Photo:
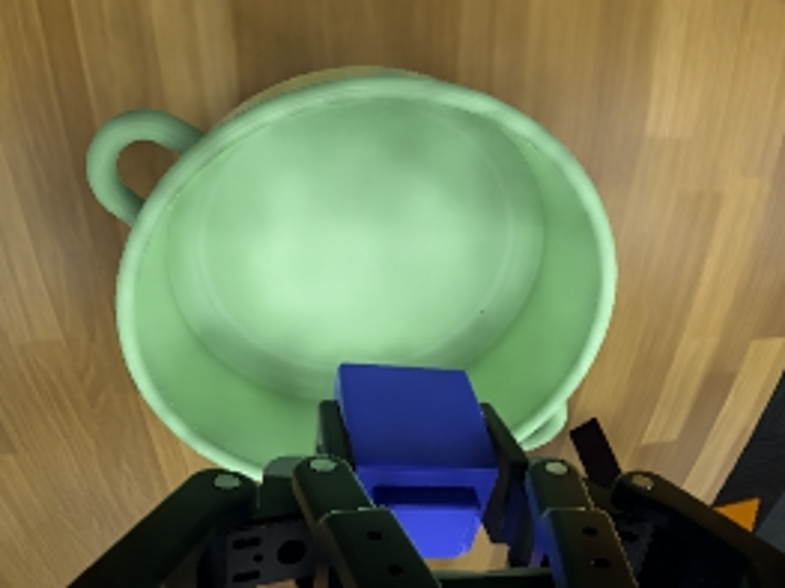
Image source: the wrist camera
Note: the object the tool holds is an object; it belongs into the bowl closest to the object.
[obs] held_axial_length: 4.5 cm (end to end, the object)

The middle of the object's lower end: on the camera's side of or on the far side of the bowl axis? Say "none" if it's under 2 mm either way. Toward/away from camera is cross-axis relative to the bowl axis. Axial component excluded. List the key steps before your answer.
Leading end at [393, 409], bowl at [376, 336]
Gap along the axis ≈ 24.2 mm
Pushed straight in, it lands at [381, 354]
Its miss has a component of 19.1 px away from the camera
Scale that way ≈ 2.53 px/mm
Offset = 19.1 / 2.53 = 7.5 mm
Final answer: Far side
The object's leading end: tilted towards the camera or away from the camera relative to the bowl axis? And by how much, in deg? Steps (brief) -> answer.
Leading end at [393, 409]
30 mm back along its center line: [410, 486]
If it were straight, that would be at [410, 493]
The difference has a component of 6.2 px towards the camera
At about 2.44 px/mm, that's 6.2 / 2.44 = 2.5 mm
Its rear end leans asin(2.5 / 30) = 5° that way, so its leading end points away from the camera
Final answer: 5 degrees away
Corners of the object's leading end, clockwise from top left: [337, 359], [467, 367], [441, 453], [323, 448]
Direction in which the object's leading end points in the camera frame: [-0.03, -0.60, 0.80]
